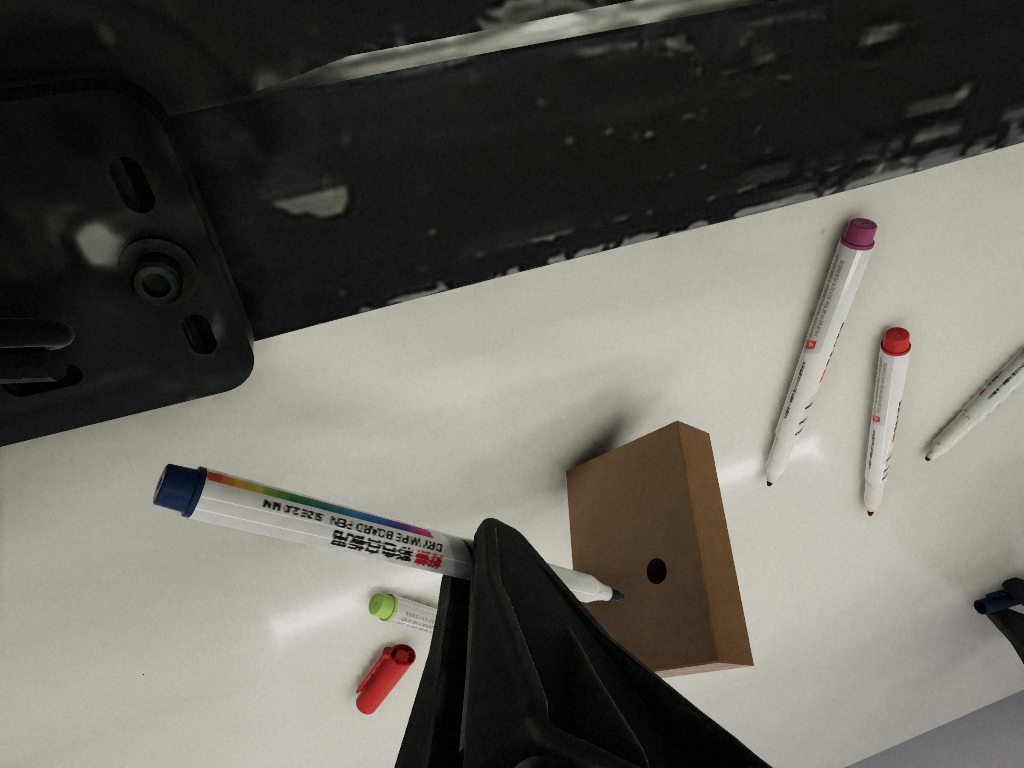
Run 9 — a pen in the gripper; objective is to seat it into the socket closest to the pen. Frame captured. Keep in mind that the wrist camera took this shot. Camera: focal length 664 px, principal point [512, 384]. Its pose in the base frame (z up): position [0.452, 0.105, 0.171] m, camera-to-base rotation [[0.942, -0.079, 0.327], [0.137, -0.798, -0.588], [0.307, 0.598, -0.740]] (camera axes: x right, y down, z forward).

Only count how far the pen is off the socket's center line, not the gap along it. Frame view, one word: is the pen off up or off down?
down

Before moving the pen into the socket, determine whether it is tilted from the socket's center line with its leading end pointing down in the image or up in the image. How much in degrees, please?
down, 3°

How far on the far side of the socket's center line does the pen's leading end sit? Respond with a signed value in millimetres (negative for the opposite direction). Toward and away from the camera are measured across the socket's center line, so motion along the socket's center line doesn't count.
0

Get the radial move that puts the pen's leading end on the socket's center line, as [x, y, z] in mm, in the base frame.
[3.0, 5.9, -7.2]

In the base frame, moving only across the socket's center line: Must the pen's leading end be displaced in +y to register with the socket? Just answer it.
yes

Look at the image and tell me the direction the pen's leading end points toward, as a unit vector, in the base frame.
[0.89, -0.45, 0.08]

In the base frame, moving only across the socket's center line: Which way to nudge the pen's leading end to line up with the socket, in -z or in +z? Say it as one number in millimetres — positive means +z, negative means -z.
-7

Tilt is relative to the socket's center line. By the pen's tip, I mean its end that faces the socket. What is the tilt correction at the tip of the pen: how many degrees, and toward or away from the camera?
3° away from the camera

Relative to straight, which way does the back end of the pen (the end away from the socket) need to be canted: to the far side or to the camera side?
Camera side

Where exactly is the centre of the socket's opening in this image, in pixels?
[656, 571]

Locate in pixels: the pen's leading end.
[623, 597]

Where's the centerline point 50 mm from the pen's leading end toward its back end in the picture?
[493, 565]

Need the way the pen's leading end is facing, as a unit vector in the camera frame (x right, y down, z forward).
[0.80, 0.34, 0.50]

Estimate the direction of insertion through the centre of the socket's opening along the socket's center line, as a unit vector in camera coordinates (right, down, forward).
[0.78, 0.29, 0.56]

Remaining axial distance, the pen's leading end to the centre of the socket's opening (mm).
14 mm

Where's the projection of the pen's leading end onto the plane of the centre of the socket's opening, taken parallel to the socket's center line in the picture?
[653, 602]

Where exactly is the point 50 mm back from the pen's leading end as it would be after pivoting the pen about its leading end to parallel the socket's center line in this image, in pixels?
[496, 576]

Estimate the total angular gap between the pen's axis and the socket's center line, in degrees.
4°
